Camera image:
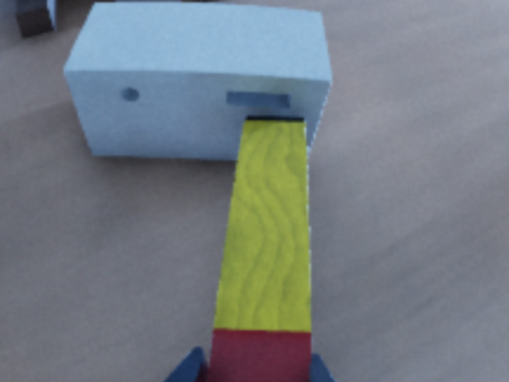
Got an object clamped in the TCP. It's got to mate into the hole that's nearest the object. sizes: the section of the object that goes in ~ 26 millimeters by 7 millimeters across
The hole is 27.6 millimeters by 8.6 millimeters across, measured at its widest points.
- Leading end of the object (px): x=275, y=117
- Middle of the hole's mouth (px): x=258, y=99
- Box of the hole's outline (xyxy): [226, 90, 292, 108]
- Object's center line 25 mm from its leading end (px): x=272, y=156
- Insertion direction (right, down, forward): [-0.04, -0.87, 0.50]
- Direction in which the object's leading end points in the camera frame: [0.02, -0.75, 0.66]
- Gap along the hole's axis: 5.0 mm
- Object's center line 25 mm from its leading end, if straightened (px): x=276, y=164
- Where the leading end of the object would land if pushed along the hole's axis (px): x=275, y=108

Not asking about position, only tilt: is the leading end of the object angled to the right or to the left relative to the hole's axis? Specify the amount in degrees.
4° right

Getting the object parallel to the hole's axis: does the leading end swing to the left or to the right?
Left

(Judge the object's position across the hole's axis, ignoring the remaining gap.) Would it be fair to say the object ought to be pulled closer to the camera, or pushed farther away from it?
pulled

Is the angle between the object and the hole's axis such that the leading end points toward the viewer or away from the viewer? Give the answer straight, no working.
Away

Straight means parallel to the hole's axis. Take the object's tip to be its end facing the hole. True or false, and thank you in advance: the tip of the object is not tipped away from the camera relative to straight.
False

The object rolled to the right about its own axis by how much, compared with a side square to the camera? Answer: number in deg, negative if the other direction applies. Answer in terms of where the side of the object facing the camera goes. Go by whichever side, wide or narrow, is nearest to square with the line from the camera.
-3

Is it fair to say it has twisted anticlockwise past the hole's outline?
Yes

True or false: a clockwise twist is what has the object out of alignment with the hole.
False
